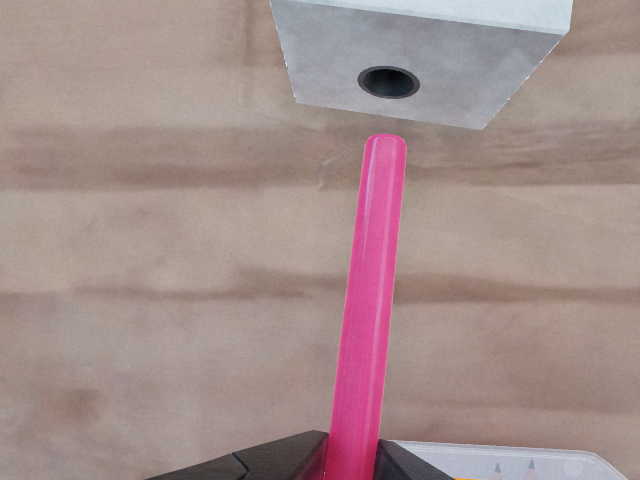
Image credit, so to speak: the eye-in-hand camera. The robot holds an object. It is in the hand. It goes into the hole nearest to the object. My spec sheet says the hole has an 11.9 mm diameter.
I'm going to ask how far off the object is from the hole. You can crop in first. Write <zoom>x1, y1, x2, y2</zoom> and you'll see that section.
<zoom>290, 0, 580, 290</zoom>
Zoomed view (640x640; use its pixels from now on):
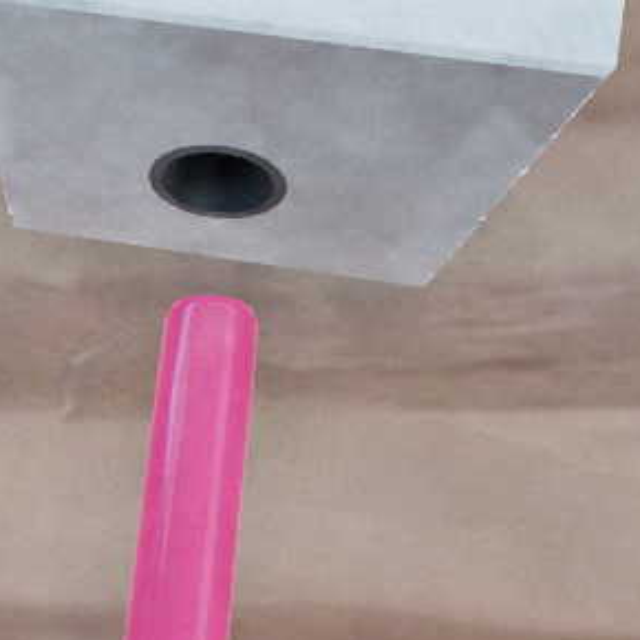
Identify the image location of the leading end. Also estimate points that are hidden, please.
(212, 309)
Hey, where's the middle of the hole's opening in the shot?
(216, 184)
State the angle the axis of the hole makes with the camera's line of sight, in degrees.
61
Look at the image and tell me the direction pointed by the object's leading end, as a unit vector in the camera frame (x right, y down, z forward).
[0.12, -0.99, 0.10]
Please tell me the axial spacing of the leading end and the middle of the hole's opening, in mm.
14.1
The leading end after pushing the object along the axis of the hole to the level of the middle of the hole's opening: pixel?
(234, 182)
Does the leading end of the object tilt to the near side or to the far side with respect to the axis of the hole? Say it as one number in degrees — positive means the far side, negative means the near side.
-1
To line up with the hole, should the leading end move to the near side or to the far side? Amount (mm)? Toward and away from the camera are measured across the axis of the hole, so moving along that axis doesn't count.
0.9 mm to the far side
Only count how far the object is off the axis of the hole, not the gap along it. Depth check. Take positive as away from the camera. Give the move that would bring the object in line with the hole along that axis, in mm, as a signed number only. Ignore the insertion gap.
+0.9
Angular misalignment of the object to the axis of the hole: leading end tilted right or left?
left
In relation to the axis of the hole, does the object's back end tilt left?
no
